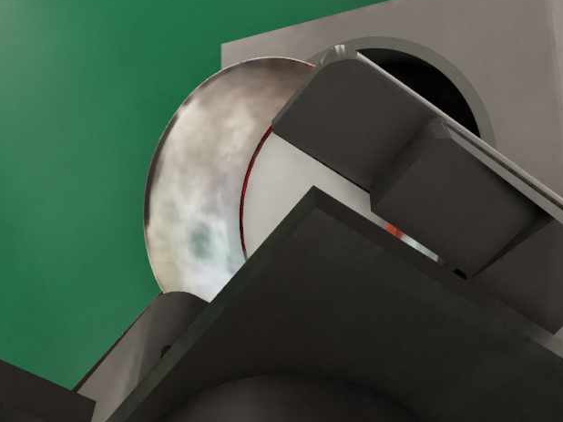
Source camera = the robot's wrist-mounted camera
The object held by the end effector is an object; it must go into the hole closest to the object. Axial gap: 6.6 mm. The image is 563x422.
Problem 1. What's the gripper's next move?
Tilt the object's tail end 7 degrees toward the camera, pivoting on its leading end. Shift the object 14.9 mm up in the image and 3.1 mm toward the camera. Then guide it straight in.
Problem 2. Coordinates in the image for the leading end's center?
(332, 208)
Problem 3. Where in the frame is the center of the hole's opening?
(359, 168)
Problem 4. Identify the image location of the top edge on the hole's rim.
(383, 45)
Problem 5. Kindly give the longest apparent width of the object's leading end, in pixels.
256 px
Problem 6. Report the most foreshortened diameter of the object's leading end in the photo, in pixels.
206 px
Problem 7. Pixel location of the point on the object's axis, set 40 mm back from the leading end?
(248, 195)
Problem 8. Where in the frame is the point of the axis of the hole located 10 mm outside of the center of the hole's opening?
(344, 164)
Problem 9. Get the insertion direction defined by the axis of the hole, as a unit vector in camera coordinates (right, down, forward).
[0.54, 0.19, 0.82]
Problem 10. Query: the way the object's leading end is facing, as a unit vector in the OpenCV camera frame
[0.64, 0.19, 0.75]
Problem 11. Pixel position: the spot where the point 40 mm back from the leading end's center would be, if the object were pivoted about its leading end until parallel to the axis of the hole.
(261, 197)
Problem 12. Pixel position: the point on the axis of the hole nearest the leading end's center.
(349, 165)
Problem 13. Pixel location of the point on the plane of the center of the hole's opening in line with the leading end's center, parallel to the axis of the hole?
(342, 210)
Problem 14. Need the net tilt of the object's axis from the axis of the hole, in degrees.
7 degrees
